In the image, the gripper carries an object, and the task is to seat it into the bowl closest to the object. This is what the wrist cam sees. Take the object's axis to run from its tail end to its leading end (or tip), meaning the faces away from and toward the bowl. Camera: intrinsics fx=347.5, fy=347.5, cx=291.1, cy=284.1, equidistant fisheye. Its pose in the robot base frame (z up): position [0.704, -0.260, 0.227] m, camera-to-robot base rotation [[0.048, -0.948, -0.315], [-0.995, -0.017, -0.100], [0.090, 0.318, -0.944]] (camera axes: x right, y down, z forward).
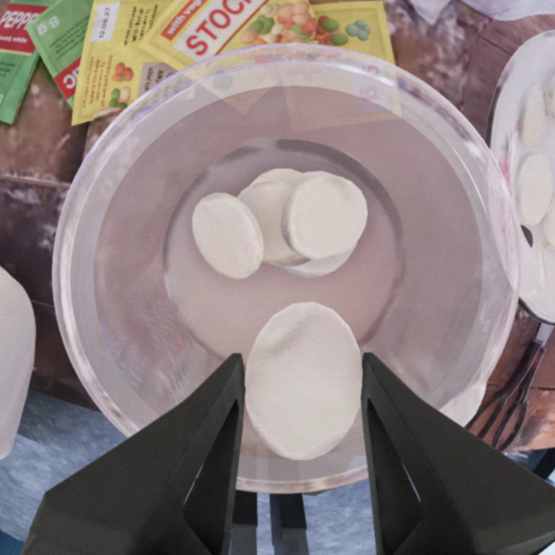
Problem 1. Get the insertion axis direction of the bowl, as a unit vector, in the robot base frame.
[0.00, 0.00, -1.00]
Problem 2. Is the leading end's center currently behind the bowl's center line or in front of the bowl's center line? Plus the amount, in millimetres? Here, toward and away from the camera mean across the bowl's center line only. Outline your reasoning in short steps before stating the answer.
Leading end at (303, 386), bowl at (303, 323)
Gap along the axis ≈ 5.5 mm
Pushed straight in, it lands at (301, 377)
Its miss has a component of 52.4 px away from the viewer
Scale that way ≈ 2.5 px/mm
Offset = 52.4 / 2.5 = 21.0 mm
Final answer: behind, 21.0 mm
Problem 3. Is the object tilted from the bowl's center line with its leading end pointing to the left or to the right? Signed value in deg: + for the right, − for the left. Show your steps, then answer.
Leading end at (303, 386)
10 mm back along its center line: (301, 402)
If it were straight, that would be at (306, 404)
The difference has a component of 5.2 px to the left
At about 3.14 px/mm, that's 5.2 / 3.14 = 1.7 mm
Its tail end leans asin(1.7 / 10) = 10° that way, so its leading end points to the right
Final answer: 10
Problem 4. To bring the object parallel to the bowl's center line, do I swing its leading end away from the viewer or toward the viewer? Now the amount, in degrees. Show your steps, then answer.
Leading end at (303, 386)
10 mm back along its center line: (301, 402)
If it were straight, that would be at (306, 404)
The difference has a component of 2.9 px toward the viewer
At about 2.4 px/mm, that's 2.9 / 2.4 = 1.2 mm
Its tail end leans asin(1.2 / 10) = 7° that way, so its leading end points away from the viewer
Final answer: toward, 7°
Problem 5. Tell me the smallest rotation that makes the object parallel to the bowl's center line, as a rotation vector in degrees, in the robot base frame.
[11, -4, 0]
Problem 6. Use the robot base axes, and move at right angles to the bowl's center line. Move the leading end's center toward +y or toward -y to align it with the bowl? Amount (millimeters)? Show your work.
Move to the right ≈ 4.9 mm, along [0.26, -0.97, 0.00]
Move away from the viewer ≈ -21.0 mm, along [-0.97, -0.26, 0.00]
y: 4.9 × -0.97 + -21.0 × -0.26 = 0.7 mm
Final answer: +y, 0.7 mm
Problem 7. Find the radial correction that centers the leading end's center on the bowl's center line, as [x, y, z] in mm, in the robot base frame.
[21.6, 0.7, 0.0]
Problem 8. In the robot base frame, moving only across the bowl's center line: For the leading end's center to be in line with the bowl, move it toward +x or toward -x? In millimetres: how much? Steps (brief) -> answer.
Move to the right ≈ 4.9 mm, along [0.26, -0.97, 0.00]
Move away from the viewer ≈ -21.0 mm, along [-0.97, -0.26, 0.00]
x: 4.9 × 0.26 + -21.0 × -0.97 = 21.6 mm
Final answer: +x, 21.6 mm
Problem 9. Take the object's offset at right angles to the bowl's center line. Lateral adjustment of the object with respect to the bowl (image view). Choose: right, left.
Right
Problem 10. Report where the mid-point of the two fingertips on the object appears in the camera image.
(302, 367)
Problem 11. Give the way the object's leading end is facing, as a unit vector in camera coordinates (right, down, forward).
[0.10, -0.24, 0.97]
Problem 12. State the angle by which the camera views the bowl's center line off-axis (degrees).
26°
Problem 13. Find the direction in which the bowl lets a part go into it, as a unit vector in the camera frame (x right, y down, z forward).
[-0.09, -0.32, 0.94]
